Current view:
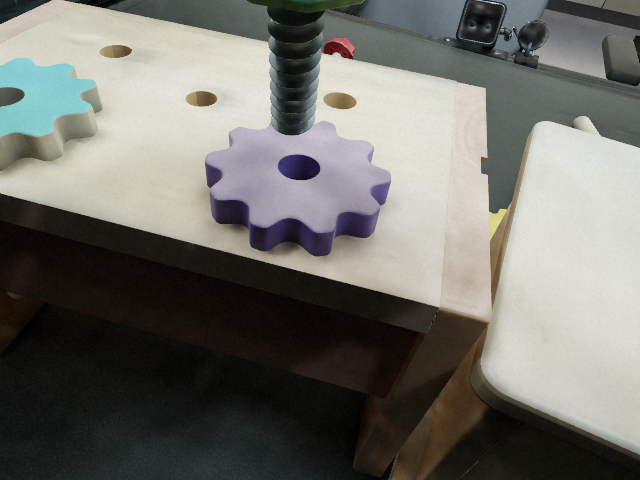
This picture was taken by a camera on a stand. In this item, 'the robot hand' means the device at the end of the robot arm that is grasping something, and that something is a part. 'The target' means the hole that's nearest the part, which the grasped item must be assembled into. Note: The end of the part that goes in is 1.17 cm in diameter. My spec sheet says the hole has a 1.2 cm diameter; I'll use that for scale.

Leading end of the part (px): (290, 123)
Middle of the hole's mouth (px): (299, 166)
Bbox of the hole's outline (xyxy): [278, 154, 320, 179]
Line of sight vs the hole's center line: 53°
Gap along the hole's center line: 12.3 mm
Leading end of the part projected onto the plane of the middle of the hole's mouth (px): (288, 160)
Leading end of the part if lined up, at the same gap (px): (302, 128)
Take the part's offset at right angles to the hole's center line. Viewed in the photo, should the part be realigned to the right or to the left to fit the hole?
Right
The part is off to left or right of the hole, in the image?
Left
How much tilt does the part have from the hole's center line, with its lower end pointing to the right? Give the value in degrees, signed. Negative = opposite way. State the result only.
1
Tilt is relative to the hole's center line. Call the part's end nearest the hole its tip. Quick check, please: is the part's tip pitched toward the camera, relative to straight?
No
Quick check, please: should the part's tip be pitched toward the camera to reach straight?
Yes
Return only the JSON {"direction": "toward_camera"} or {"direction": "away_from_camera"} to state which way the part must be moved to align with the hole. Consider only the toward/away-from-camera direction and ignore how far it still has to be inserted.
{"direction": "toward_camera"}
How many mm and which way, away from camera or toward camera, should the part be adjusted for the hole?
2.4 mm toward the camera.
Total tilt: 17°
